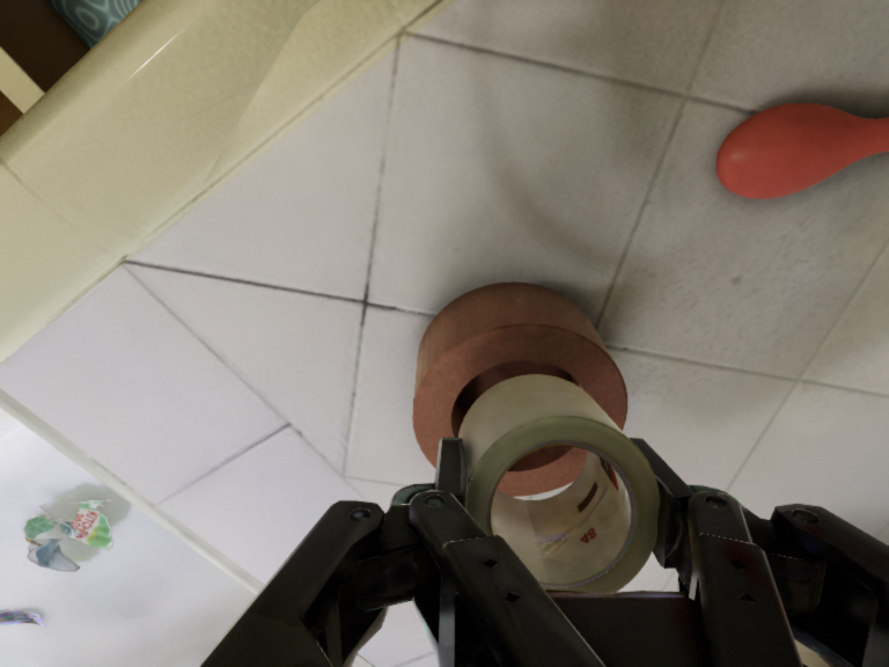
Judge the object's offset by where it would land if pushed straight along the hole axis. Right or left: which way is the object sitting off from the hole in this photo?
right
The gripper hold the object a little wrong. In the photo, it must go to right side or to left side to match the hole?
Left side
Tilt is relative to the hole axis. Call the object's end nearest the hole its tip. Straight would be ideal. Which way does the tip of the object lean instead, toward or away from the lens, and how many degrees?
Away from the lens, 19°
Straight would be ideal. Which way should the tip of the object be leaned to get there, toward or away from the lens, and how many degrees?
Toward the lens, 19°
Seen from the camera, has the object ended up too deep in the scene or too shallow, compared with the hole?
Too shallow
